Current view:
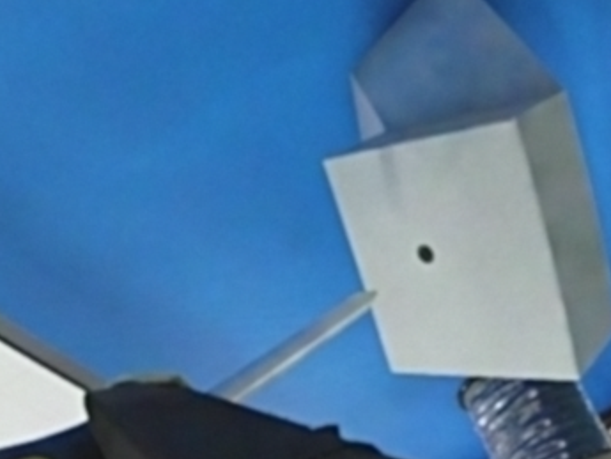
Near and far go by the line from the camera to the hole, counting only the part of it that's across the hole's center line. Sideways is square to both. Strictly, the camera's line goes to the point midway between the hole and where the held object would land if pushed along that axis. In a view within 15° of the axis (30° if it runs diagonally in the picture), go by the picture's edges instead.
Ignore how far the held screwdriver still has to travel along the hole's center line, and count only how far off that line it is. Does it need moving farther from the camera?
No.

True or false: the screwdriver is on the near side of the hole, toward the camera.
False

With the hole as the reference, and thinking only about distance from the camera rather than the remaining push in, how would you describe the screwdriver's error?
Further from the camera than the target

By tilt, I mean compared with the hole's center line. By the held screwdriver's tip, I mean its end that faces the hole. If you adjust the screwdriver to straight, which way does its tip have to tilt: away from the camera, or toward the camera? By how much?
Toward the camera, 18 degrees

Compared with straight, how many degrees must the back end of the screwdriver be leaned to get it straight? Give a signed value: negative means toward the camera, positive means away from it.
+18°

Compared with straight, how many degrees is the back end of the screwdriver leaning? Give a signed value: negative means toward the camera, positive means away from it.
-18°

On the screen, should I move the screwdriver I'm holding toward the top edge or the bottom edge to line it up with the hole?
top

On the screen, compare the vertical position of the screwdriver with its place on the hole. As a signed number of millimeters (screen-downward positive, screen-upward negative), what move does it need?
-0.7 mm

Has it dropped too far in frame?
Yes
